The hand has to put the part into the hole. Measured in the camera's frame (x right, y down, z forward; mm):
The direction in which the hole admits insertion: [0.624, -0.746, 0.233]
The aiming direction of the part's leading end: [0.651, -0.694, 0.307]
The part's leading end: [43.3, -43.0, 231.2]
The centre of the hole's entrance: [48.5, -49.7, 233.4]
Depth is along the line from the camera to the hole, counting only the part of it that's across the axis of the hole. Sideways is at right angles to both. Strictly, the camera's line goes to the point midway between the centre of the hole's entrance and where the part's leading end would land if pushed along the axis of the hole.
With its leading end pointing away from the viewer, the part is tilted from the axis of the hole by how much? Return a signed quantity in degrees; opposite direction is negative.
5

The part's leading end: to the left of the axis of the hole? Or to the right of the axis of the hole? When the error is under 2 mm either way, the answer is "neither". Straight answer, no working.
neither

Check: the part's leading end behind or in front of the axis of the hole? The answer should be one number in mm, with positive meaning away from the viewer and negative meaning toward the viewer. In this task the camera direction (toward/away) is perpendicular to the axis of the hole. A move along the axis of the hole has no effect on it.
0

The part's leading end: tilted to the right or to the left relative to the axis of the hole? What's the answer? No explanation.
Right
